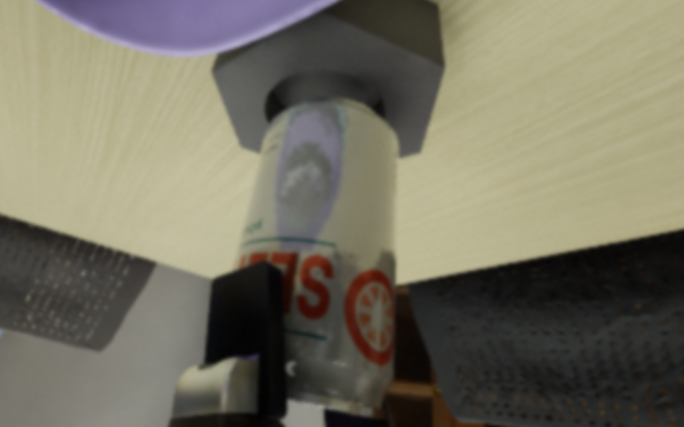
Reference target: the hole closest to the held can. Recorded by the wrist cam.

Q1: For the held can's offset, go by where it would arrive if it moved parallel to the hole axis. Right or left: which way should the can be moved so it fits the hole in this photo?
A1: left
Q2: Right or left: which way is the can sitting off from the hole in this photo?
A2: right
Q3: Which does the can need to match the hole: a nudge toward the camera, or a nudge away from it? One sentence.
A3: It needs a nudge away from the camera.
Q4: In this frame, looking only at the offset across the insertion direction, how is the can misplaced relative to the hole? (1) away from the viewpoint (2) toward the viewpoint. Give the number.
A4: 2
